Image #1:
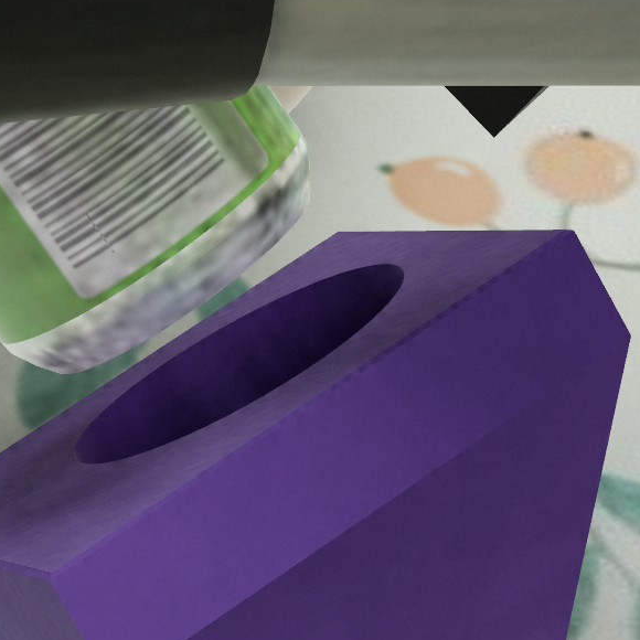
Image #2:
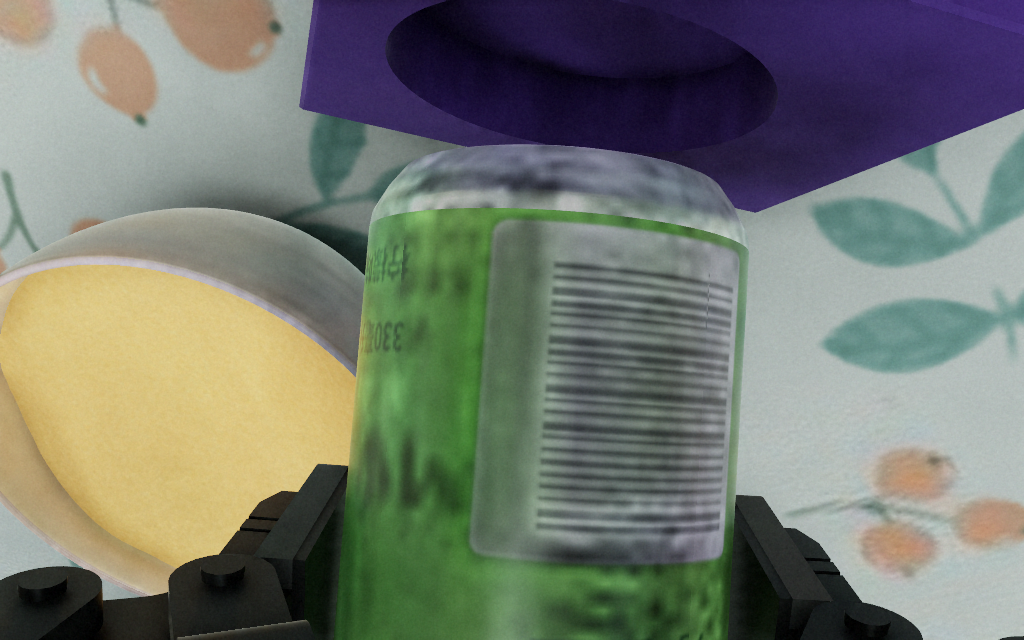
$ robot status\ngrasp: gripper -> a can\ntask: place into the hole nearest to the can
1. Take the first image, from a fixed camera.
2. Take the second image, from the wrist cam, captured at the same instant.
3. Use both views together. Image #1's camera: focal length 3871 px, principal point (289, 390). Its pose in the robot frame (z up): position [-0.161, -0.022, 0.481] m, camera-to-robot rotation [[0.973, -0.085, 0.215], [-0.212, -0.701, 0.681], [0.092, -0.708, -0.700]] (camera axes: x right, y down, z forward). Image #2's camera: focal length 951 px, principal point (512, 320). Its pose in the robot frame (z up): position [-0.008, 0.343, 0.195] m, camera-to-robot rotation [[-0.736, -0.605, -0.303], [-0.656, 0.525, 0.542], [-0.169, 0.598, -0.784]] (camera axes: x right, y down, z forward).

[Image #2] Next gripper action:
Tilt the can's back end 4 deg left and 3 deg to the near side, pivoting on its leading end. Move the can 2.8 mm to the near side. Then slide it straight in.
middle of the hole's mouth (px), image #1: (238, 362)
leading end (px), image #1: (183, 282)
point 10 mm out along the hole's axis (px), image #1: (207, 308)
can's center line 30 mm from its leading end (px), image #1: (73, 127)
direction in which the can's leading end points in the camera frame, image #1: [0.56, 0.80, 0.22]
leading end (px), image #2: (561, 185)
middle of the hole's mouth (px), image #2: (578, 87)
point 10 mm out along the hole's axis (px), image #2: (568, 150)
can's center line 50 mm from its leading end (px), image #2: (538, 513)
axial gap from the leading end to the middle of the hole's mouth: 14.9 mm
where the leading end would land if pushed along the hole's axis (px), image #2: (575, 94)
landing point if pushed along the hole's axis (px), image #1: (229, 363)
